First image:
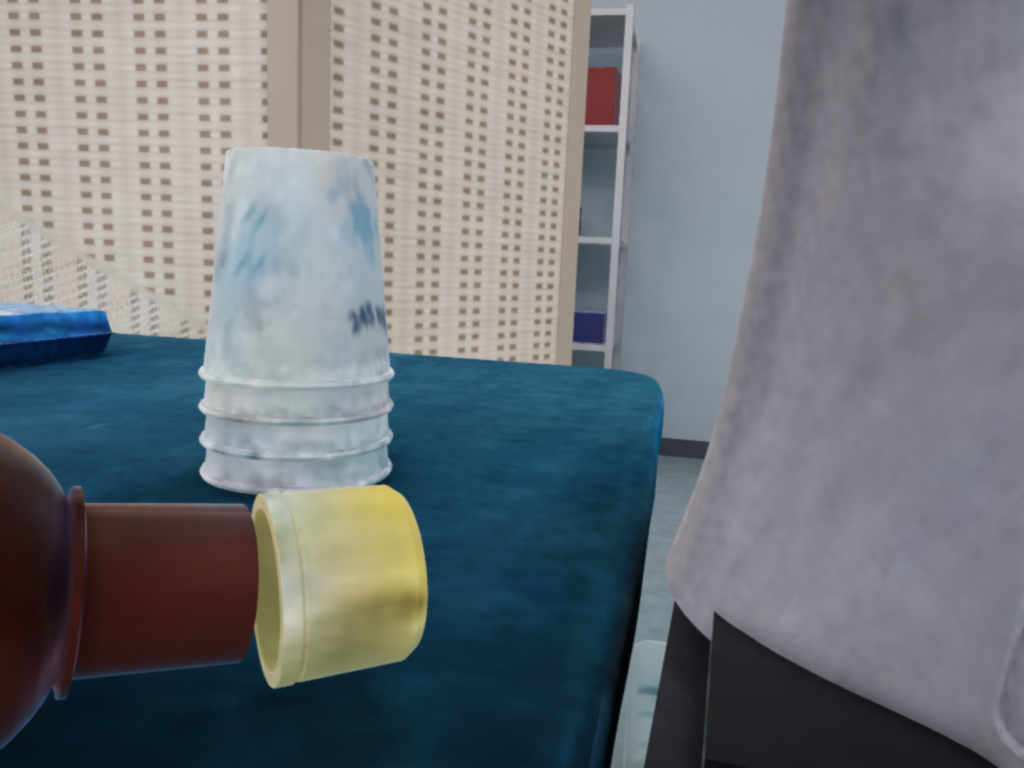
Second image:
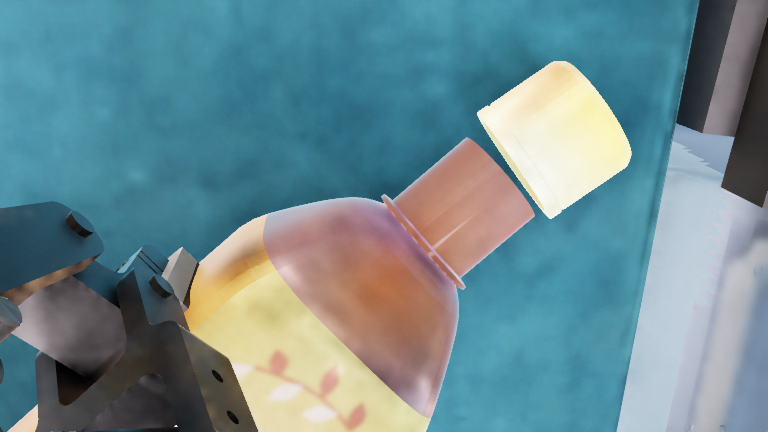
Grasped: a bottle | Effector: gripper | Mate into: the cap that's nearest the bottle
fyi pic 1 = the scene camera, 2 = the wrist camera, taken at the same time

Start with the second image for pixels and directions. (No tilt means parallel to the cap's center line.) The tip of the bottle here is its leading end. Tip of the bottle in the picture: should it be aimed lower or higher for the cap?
lower
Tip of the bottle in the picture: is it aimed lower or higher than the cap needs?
higher
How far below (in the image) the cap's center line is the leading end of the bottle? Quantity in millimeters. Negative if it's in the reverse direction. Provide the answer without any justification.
0
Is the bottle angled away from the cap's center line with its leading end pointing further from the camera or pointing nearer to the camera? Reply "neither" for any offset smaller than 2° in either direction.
Further
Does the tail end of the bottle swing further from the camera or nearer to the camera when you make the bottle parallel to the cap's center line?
Further
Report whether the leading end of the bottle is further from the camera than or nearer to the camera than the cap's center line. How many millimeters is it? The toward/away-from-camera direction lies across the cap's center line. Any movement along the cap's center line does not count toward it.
Nearer, 2 mm
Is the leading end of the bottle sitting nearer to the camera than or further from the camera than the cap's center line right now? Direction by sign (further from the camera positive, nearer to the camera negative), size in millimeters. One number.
-2
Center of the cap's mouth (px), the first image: [264, 588]
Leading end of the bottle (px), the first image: [238, 581]
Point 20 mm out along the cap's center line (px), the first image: [129, 608]
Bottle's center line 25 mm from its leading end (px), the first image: [61, 591]
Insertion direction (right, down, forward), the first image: [0.89, -0.03, 0.45]
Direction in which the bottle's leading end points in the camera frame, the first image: [0.84, 0.08, 0.54]
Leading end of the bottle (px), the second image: [500, 176]
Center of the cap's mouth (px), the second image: [513, 165]
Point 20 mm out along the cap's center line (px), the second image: [444, 212]
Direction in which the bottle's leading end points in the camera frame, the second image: [0.75, -0.66, -0.05]
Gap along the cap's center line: 4 mm
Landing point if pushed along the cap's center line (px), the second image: [514, 166]
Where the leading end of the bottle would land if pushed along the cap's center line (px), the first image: [264, 578]
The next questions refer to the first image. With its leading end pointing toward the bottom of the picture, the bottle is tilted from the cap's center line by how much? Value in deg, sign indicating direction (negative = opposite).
5
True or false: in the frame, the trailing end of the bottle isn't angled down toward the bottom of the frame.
True
